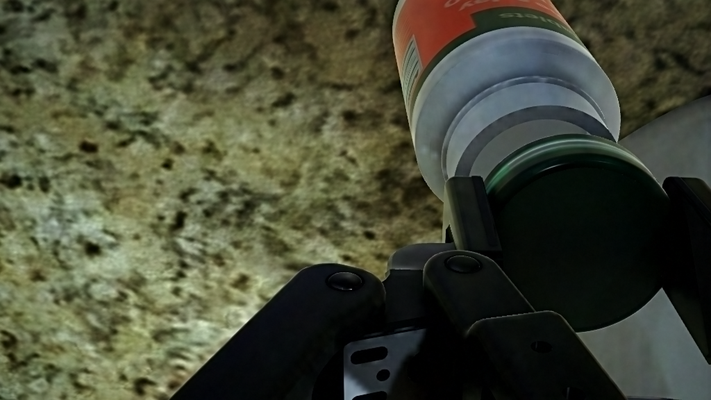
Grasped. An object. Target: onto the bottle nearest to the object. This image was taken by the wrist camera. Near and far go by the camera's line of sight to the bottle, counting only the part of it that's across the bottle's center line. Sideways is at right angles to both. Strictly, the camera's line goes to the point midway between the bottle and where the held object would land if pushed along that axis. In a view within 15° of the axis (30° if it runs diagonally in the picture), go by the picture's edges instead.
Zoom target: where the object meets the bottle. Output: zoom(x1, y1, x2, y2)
zoom(371, 0, 711, 340)
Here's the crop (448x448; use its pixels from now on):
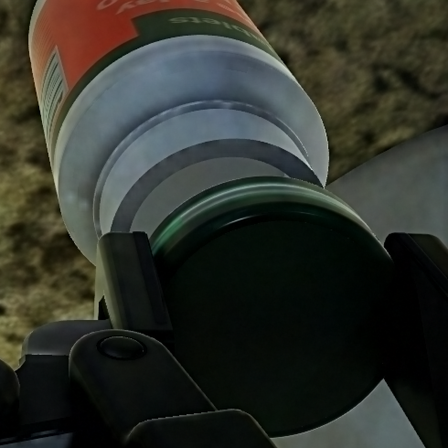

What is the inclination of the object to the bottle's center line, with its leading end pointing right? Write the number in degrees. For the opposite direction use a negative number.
0

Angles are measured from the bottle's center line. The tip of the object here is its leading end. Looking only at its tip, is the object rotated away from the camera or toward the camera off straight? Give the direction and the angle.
Away from the camera, 10°

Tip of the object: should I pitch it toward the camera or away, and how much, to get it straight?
Toward, 10°

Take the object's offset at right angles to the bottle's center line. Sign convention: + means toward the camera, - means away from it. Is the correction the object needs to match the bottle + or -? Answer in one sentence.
The correction is +.

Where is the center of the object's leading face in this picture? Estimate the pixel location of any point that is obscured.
[254, 291]

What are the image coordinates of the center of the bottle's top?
[219, 239]

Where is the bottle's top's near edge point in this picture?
[178, 150]

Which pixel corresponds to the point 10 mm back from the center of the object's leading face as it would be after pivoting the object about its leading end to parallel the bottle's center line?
[271, 327]

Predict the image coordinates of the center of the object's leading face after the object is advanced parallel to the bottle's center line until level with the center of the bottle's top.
[237, 254]
